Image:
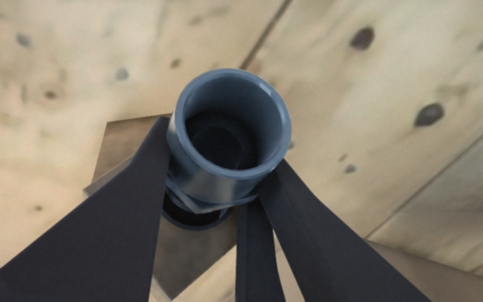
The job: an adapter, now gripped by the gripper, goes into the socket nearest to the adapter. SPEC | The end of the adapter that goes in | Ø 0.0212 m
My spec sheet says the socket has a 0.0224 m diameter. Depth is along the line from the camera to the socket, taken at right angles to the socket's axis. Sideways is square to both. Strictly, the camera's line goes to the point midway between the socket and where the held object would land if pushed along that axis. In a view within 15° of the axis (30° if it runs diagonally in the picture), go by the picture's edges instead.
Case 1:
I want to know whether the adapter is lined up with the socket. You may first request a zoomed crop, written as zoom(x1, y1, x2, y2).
zoom(120, 70, 290, 240)
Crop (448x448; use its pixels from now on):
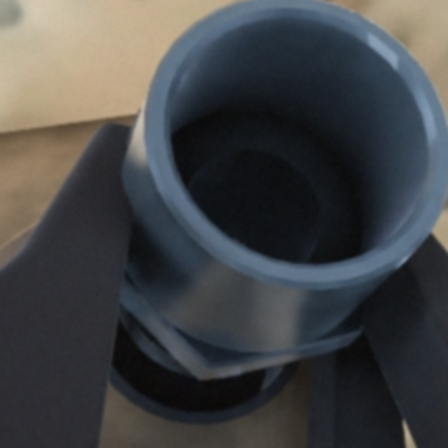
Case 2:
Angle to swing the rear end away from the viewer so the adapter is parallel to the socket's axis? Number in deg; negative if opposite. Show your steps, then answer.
If it were straight, the adapter would be seen about 21° from end-on
It's seen about 20° from end-on
Its rear end leans 21 - 20 = 1° toward the viewer, so its leading end points away from the viewer
Final answer: 1
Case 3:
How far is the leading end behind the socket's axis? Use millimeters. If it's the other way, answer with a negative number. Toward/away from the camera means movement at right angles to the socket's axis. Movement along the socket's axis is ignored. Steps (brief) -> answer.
Leading end at (206, 287), socket at (198, 311)
Gap along the axis ≈ 3.2 mm
Pushed straight in, it lands at (202, 296)
Its miss has a component of 15.5 px away from the viewer
Scale that way ≈ 8.57 px/mm
Offset = 15.5 / 8.57 = 1.8 mm
Final answer: 1.8
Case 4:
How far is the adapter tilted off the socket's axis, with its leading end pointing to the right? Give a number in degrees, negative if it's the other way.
-1
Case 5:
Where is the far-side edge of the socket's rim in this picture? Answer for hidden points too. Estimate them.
(243, 229)
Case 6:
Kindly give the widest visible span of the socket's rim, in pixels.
204 px
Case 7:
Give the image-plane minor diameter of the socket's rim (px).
192 px
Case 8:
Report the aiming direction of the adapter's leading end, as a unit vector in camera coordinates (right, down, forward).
[-0.26, 0.34, 0.90]
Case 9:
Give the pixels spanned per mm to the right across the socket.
9.1
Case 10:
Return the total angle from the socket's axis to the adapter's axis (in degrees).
2°
